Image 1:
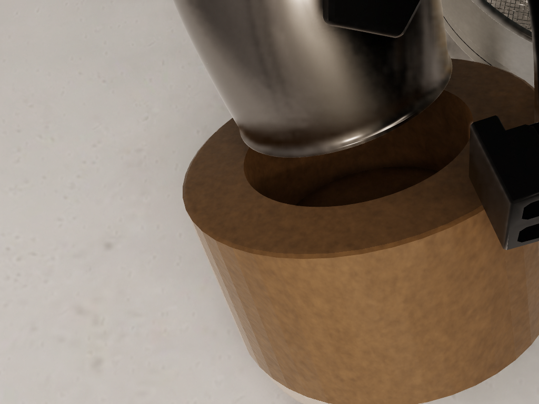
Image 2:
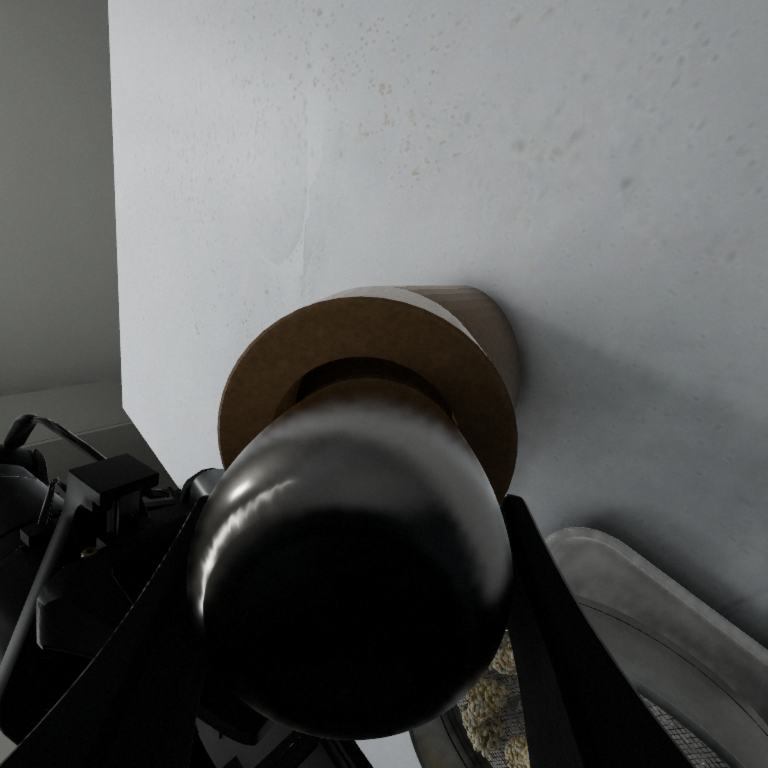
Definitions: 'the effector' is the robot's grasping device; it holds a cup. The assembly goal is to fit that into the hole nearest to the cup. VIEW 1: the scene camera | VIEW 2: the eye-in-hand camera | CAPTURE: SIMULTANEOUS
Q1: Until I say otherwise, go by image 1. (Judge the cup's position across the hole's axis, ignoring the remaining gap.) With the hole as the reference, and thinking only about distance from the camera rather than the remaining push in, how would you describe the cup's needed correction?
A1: Closer to the camera

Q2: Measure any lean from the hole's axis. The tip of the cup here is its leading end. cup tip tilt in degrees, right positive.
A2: 5

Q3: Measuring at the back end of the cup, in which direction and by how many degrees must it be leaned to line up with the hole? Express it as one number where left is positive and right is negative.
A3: -5°
